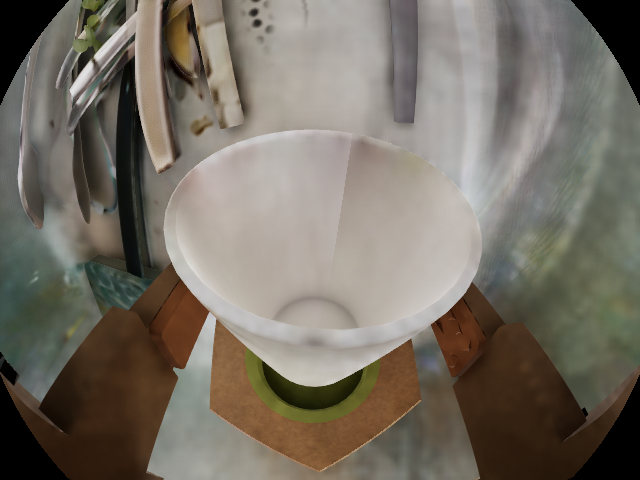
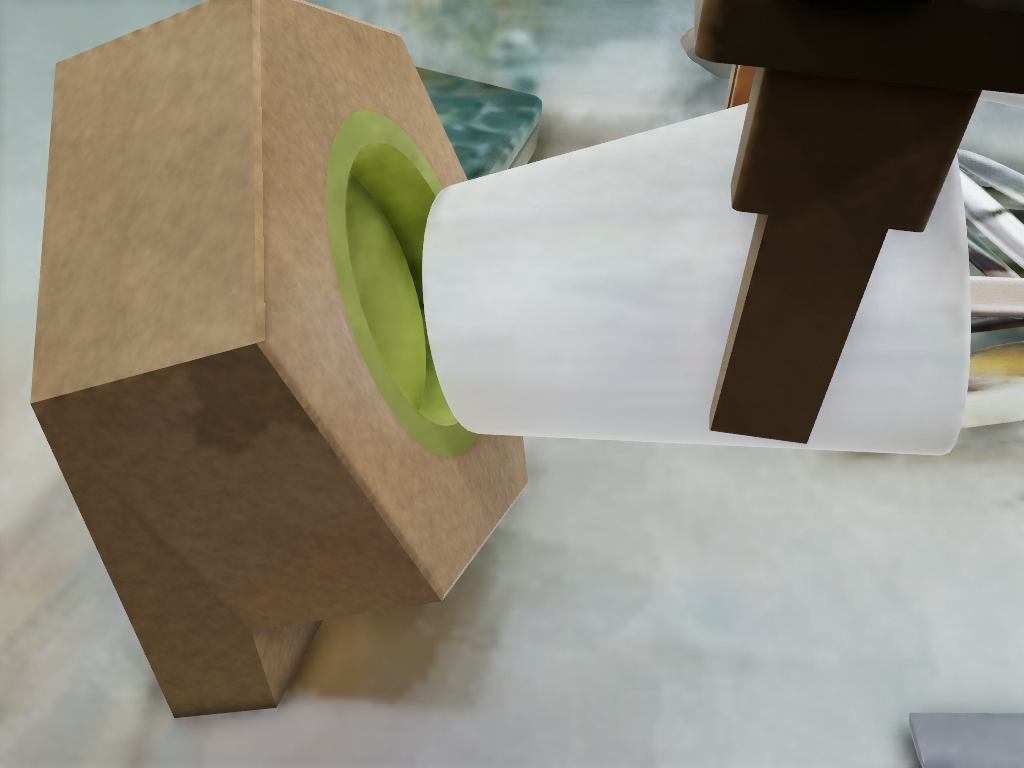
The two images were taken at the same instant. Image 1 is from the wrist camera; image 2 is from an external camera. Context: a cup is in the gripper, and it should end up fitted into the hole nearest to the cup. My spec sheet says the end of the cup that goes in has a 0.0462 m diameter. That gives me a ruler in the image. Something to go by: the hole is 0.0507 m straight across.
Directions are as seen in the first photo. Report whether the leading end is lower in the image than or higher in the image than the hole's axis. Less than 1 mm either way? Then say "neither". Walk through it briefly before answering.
Leading end at (313, 338), hole at (312, 356)
Gap along the axis ≈ 5.7 mm
Pushed straight in, it lands at (314, 341)
Its miss has a component of 15.1 px up in the image
Scale that way ≈ 2.11 px/mm
Offset = 15.1 / 2.11 = 7.2 mm
=> Higher
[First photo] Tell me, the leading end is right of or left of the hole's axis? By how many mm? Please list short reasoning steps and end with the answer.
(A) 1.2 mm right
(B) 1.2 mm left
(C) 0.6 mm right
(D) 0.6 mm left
Leading end at (313, 338), hole at (312, 356)
Gap along the axis ≈ 5.7 mm
Pushed straight in, it lands at (314, 341)
Its miss has a component of 1.4 px right
Scale that way ≈ 2.23 px/mm
Offset = 1.4 / 2.23 = 0.6 mm
=> C
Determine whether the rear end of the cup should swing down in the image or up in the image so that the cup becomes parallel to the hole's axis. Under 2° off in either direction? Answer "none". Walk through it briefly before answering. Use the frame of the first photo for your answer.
Leading end at (313, 338)
50 mm back along its center line: (320, 267)
If it were straight, that would be at (311, 289)
The difference has a component of 23.0 px up in the image
At about 3.47 px/mm, that's 23.0 / 3.47 = 6.6 mm
Its rear end leans asin(6.6 / 50) = 8° that way, so its leading end points down in the image
=> Down
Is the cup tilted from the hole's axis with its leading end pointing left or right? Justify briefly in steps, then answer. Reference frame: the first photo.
Leading end at (313, 338)
50 mm back along its center line: (320, 267)
If it were straight, that would be at (311, 289)
The difference has a component of 8.8 px right
At about 3.95 px/mm, that's 8.8 / 3.95 = 2.2 mm
Its rear end leans asin(2.2 / 50) = 3° that way, so its leading end points left
=> Left
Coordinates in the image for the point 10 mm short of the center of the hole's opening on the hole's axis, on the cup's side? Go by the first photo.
(312, 352)
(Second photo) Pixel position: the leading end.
(465, 310)
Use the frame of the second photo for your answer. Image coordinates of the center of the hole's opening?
(420, 284)
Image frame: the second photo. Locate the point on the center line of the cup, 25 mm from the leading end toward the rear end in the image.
(604, 295)
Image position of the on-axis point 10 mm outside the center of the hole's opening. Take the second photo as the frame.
(472, 270)
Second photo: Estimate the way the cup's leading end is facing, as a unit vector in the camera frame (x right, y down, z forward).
[-0.96, 0.08, 0.26]
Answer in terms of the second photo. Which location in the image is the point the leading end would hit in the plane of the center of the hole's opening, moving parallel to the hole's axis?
(436, 318)
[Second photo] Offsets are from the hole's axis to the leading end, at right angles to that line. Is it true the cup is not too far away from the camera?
No
